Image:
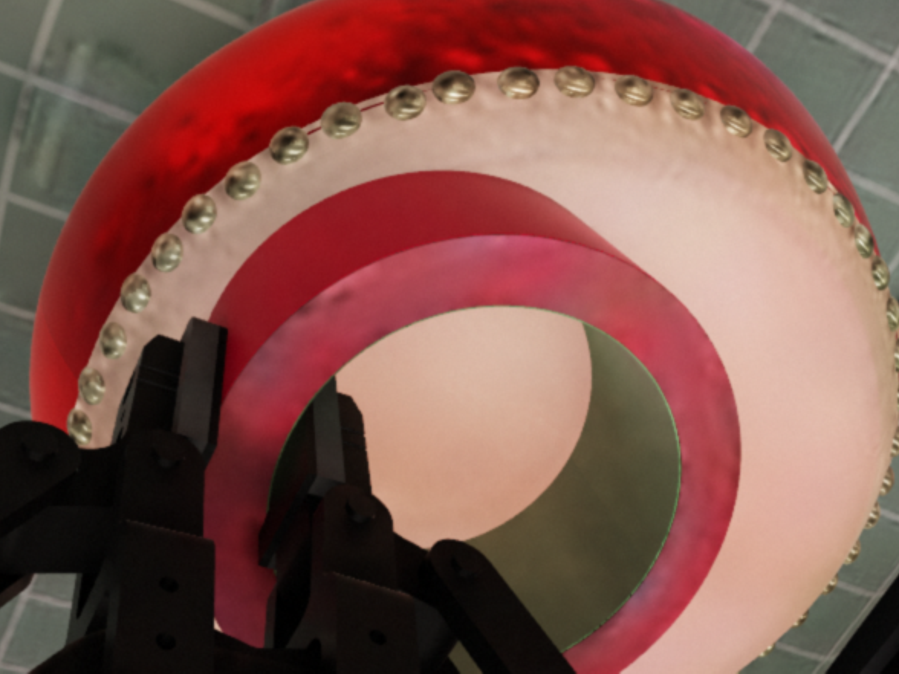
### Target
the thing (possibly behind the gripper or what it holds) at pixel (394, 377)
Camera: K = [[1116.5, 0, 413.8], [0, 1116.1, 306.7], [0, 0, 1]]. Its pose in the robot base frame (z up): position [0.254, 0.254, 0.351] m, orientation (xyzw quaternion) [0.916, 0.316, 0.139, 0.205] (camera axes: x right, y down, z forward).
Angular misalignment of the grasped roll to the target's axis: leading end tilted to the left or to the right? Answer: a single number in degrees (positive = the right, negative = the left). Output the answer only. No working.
-5
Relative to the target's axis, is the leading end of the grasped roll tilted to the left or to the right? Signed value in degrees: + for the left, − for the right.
+5
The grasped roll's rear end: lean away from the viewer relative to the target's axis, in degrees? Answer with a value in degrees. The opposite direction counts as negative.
-6
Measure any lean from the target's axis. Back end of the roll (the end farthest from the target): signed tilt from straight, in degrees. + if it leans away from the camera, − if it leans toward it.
-6°
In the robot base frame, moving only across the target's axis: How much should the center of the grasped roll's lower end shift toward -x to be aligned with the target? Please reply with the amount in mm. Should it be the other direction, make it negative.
+4.9
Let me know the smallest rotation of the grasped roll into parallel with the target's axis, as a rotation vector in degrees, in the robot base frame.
[8, 1, 0]
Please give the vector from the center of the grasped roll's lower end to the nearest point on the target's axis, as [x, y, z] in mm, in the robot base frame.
[-4.9, -4.1, 0.0]
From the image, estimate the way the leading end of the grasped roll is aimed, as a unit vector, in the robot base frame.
[0.02, -0.13, -0.99]
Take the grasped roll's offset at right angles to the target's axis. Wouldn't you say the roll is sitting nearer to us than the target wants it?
No
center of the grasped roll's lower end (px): x=428, y=398
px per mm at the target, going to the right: 4.4
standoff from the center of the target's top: 9.9 mm
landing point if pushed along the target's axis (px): x=422, y=375
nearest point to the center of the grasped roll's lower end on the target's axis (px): x=399, y=400
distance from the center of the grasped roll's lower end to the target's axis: 6.4 mm
